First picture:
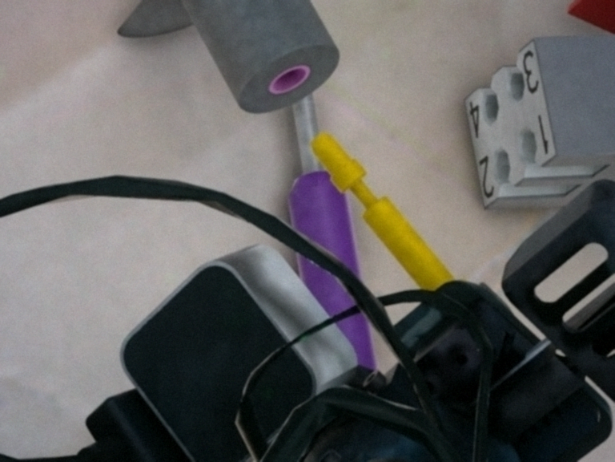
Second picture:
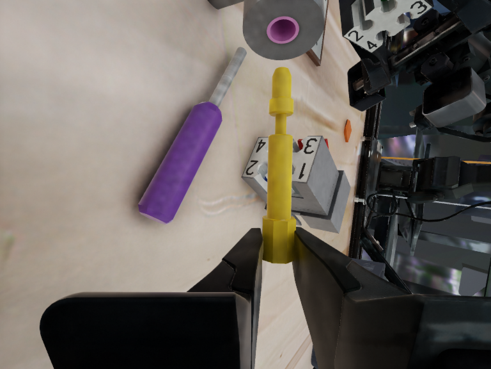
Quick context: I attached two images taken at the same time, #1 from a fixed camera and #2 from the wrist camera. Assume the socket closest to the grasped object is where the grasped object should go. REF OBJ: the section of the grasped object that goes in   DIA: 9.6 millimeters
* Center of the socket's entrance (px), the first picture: (289, 79)
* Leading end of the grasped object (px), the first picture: (316, 137)
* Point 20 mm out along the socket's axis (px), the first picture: (320, 134)
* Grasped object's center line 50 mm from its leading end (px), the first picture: (427, 271)
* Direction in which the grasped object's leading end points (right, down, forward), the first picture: [-0.63, -0.77, 0.07]
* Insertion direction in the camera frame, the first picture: [-0.45, -0.82, 0.36]
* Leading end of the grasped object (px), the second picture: (281, 69)
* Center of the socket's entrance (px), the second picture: (282, 30)
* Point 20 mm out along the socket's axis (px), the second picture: (282, 70)
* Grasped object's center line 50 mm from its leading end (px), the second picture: (279, 197)
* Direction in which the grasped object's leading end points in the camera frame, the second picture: [0.01, -1.00, -0.05]
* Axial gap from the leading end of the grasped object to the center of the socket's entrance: 21 mm
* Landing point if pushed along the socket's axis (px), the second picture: (281, 27)
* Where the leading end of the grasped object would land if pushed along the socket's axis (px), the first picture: (284, 80)

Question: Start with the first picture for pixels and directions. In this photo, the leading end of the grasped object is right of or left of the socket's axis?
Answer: Left

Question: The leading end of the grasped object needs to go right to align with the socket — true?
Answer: Yes

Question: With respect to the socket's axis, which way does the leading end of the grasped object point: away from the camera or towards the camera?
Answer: Towards

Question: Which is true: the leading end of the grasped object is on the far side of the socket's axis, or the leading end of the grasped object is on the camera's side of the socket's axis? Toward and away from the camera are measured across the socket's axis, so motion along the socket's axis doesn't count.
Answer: Camera's side

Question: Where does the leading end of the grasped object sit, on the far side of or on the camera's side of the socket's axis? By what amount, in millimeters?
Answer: Camera's side, 1 mm

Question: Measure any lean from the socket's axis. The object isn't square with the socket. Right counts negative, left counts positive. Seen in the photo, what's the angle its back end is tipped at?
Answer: -10°

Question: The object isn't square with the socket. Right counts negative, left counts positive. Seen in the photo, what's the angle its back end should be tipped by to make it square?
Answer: 10°

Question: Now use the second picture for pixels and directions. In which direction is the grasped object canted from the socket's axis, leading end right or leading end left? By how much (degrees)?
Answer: Right, 1°

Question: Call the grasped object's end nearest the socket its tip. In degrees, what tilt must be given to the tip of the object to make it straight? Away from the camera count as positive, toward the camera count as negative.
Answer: +20°

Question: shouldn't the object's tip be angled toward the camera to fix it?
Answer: no
